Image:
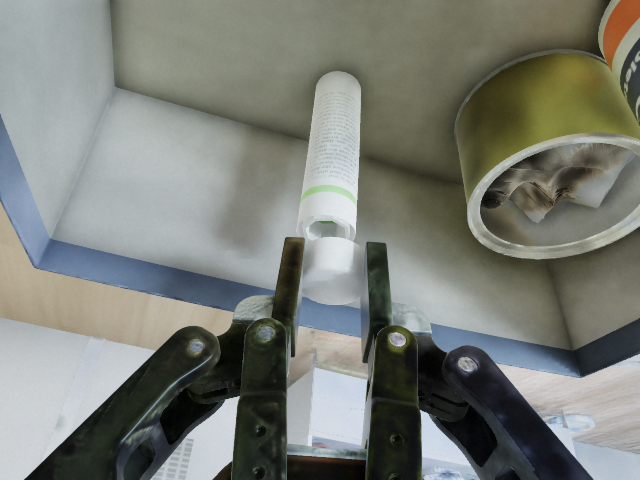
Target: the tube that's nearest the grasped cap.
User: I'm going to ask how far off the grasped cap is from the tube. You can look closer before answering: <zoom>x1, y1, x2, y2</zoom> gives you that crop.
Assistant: <zoom>260, 180, 420, 340</zoom>
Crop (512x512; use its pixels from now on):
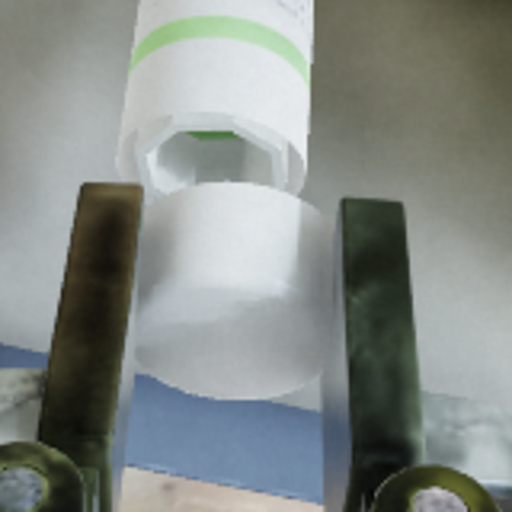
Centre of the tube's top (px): [210, 170]
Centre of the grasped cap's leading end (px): [236, 249]
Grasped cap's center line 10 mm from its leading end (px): [231, 317]
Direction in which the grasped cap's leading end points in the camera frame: [0.08, -0.74, 0.67]
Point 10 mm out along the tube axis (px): [205, 235]
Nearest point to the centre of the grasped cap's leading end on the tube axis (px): [202, 269]
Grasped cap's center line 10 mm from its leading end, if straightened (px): [231, 322]
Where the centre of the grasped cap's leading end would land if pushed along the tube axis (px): [242, 149]
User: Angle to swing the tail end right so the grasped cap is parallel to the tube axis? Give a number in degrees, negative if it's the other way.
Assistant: 1
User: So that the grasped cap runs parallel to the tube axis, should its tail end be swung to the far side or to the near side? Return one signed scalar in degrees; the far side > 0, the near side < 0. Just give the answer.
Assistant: 5
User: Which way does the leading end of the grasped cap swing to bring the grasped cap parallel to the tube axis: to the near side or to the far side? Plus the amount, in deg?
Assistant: 5 deg to the near side
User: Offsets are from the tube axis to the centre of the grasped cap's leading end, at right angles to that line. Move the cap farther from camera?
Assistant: Yes
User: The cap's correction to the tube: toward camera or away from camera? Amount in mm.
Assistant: Away from camera, 5 mm.
